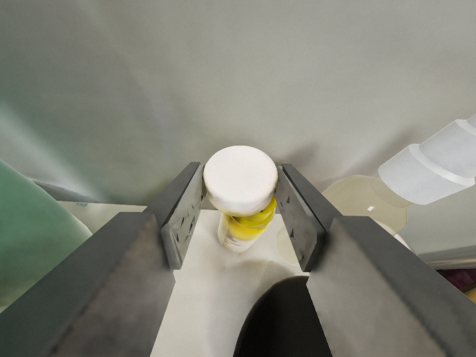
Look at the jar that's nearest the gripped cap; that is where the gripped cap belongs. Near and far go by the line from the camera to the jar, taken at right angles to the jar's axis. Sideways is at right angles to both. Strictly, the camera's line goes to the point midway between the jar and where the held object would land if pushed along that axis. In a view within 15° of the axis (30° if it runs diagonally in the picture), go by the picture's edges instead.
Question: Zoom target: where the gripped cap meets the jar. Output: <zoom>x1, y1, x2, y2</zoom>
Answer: <zoom>160, 120, 340, 300</zoom>
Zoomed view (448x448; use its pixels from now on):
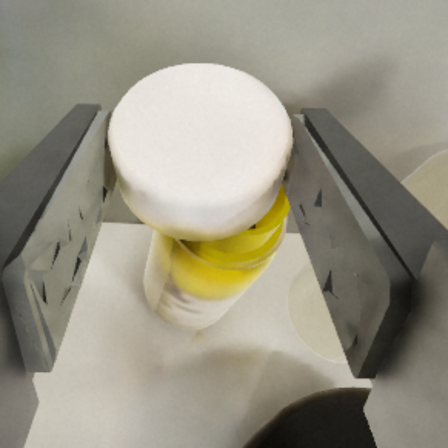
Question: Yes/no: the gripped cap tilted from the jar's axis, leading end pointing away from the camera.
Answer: yes
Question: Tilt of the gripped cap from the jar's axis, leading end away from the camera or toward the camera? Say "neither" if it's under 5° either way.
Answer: neither
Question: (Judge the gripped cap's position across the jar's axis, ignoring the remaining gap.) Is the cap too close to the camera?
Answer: Yes.
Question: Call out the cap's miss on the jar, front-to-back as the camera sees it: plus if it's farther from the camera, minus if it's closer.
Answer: -10 mm
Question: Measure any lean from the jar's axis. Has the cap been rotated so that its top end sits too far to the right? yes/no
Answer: no
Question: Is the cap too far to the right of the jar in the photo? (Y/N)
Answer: N
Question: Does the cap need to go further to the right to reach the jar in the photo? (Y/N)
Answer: Y
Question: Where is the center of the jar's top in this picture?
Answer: [239, 184]
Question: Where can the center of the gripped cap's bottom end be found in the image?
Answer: [199, 167]
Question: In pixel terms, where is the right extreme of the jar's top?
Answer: [290, 206]
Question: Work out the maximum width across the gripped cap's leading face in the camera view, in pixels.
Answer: 162 px
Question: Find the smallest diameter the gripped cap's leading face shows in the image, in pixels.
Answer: 135 px
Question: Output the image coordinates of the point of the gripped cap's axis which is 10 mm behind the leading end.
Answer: [200, 135]
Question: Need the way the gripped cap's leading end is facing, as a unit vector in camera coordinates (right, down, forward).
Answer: [-0.01, 0.61, 0.79]
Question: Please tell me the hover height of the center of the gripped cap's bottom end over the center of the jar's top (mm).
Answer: 13 mm
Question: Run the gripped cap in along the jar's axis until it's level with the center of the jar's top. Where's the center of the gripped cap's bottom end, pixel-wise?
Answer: [188, 201]
